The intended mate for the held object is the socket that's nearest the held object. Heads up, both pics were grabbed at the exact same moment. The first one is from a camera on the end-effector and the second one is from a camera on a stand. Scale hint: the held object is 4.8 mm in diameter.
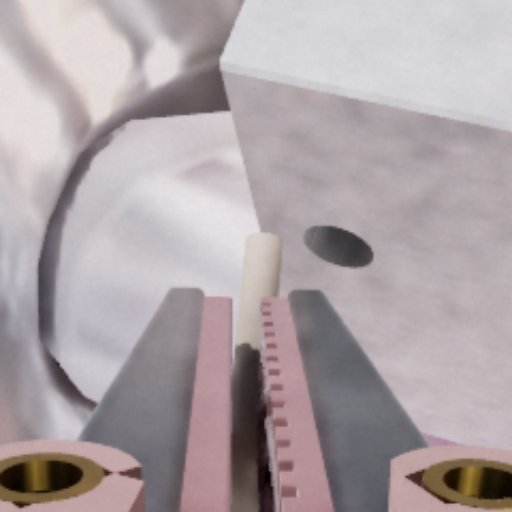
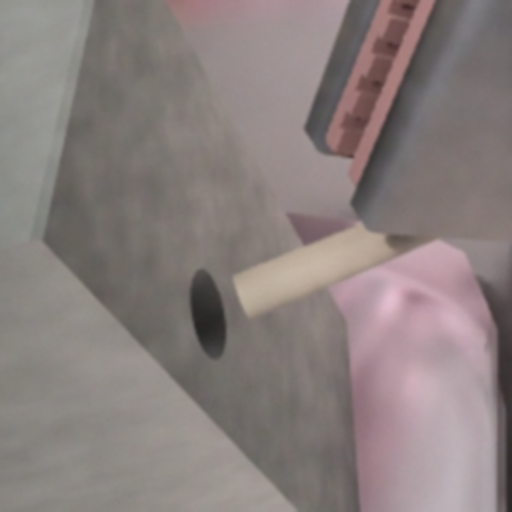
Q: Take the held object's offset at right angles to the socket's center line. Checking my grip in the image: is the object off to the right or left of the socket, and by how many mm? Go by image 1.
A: Left, 9.3 mm
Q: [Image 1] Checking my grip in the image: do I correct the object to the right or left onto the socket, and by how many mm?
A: Right, 9.3 mm
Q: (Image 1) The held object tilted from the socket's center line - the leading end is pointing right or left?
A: Left
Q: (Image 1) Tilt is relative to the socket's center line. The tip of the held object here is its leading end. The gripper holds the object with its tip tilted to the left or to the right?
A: The tip is tilted to the left.
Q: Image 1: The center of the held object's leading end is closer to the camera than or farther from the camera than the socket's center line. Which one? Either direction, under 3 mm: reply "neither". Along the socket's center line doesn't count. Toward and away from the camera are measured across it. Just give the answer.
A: Closer
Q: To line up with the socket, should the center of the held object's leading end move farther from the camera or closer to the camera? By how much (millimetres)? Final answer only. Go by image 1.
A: 8.5 mm farther
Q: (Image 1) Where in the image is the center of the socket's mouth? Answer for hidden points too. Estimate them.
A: [338, 247]
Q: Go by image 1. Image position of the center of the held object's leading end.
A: [264, 241]
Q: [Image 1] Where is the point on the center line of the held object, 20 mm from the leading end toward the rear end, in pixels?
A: [249, 392]
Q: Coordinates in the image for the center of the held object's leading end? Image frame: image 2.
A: [242, 298]
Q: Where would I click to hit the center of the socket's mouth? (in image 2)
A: [208, 313]
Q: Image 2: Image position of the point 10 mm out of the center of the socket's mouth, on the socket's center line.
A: [300, 290]
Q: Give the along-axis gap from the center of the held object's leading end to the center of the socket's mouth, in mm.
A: 7.5
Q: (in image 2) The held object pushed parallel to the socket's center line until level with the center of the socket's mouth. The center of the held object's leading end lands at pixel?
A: [163, 318]
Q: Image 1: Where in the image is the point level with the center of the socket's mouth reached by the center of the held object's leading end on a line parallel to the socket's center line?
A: [283, 191]
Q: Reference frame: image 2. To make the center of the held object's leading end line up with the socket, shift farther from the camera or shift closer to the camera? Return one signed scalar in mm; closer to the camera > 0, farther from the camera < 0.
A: -12.5
